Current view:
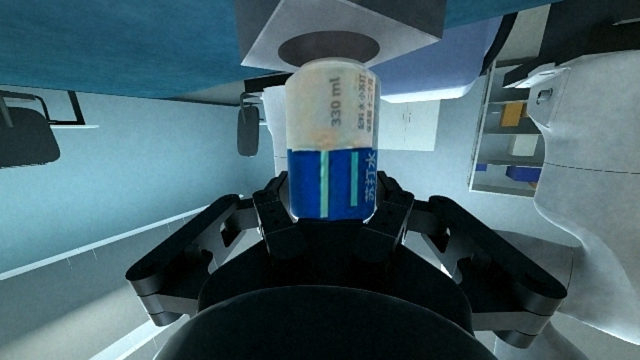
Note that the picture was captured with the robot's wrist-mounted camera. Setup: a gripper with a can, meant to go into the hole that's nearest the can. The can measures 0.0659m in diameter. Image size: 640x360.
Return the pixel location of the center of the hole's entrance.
(328, 55)
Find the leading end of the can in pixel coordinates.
(332, 72)
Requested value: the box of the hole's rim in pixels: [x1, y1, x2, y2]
[277, 30, 380, 69]
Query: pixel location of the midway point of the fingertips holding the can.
(331, 182)
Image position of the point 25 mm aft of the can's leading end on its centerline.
(332, 109)
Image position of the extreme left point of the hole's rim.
(279, 57)
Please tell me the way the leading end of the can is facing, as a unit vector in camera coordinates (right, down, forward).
[0.00, -0.99, -0.17]
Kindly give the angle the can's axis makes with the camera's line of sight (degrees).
71
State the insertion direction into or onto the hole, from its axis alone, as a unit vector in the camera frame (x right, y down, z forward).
[-0.02, -0.97, -0.26]
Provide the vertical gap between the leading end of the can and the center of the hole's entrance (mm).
10.3
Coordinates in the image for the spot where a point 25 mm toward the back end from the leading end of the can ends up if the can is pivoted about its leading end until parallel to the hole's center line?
(332, 110)
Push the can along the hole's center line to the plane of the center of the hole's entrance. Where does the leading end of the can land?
(332, 55)
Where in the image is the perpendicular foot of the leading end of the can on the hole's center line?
(328, 71)
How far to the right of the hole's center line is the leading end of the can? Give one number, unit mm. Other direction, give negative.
+2.8
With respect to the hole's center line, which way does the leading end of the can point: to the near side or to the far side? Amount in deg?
5° to the far side
